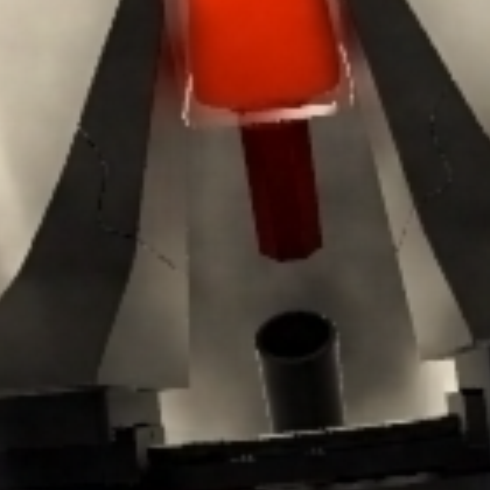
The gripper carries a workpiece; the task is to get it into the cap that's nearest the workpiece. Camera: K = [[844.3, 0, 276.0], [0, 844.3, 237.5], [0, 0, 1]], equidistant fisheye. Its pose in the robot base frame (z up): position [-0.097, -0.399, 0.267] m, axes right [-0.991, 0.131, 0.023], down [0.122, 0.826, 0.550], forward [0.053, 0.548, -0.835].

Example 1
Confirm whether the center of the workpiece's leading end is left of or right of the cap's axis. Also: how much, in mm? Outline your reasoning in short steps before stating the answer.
Leading end at [290, 242], cap at [294, 335]
Gap along the axis ≈ 21.1 mm
Pushed straight in, it lands at [303, 327]
Its miss has a component of 9.4 px right
Scale that way ≈ 4.9 px/mm
Offset = 9.4 / 4.9 = 1.9 mm
So: Right, 1.9 mm

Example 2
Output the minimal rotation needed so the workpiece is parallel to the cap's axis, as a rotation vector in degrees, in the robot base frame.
[1, 0, 0]

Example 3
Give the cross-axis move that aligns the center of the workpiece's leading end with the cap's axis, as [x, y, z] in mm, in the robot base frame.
[1.8, 0.0, 2.1]
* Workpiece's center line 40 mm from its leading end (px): [263, 46]
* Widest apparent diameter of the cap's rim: 70 px
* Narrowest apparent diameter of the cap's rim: 45 px
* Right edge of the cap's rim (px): [329, 329]
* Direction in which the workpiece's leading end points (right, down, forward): [0.12, 0.82, 0.56]
